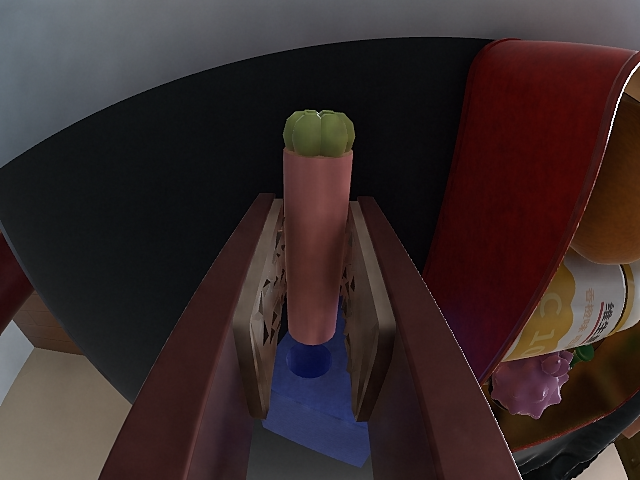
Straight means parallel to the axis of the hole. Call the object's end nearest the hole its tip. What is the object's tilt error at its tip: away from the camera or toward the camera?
The tip is off by 3° toward the camera.
